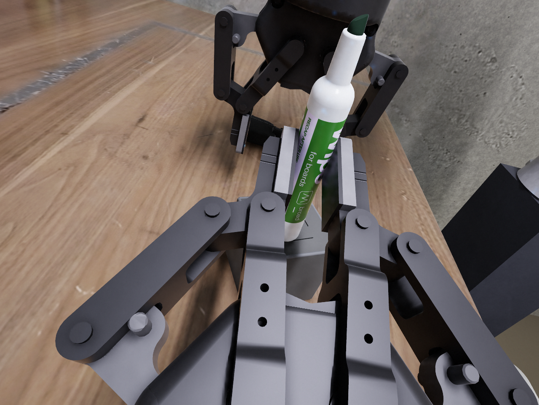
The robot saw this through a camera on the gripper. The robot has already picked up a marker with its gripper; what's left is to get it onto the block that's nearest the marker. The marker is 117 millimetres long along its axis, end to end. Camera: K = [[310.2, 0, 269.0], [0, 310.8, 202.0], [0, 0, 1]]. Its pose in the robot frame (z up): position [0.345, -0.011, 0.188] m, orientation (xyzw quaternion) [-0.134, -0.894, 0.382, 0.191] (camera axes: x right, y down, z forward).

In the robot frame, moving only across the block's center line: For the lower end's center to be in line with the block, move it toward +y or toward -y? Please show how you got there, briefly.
Move to the right ≈ 0.4 mm, along [-0.76, 0.65, 0.00]
Move away from the viewer ≈ 13.4 mm, along [-0.65, -0.76, 0.00]
y: 0.4 × 0.65 + 13.4 × -0.76 = -9.9 mm
=> -y
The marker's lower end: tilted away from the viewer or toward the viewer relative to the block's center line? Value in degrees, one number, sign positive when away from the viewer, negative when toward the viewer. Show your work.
If it were straight, the marker would be seen about 47° from end-on
It's seen about 37° from end-on
Its upper end leans 47 - 37 = 10° toward the viewer, so its lower end points away from the viewer
=> 10
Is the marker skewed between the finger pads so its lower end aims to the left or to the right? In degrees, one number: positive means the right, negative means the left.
0
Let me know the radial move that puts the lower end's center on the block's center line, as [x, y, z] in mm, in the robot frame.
[-9.1, -9.8, 0.0]
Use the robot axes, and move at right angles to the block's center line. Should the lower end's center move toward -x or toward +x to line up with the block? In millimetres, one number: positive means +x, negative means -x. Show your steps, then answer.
Move to the right ≈ 0.4 mm, along [-0.76, 0.65, 0.00]
Move away from the viewer ≈ 13.4 mm, along [-0.65, -0.76, 0.00]
x: 0.4 × -0.76 + 13.4 × -0.65 = -9.0 mm
=> -9.0
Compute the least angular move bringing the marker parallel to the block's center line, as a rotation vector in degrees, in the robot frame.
[7, -7, 0]
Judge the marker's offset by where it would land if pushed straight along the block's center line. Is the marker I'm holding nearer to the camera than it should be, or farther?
It's nearer than it should be.
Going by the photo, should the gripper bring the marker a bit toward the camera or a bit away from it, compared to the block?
A bit away from the camera, 13.4 mm.
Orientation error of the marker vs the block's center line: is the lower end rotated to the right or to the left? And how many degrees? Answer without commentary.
Right, 1°
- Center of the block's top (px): [287, 222]
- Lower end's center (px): [284, 228]
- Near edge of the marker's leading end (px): [279, 240]
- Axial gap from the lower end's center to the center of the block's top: 6.4 mm
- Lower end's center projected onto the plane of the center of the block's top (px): [281, 236]
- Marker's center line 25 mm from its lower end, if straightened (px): [296, 197]
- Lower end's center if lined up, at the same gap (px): [290, 215]
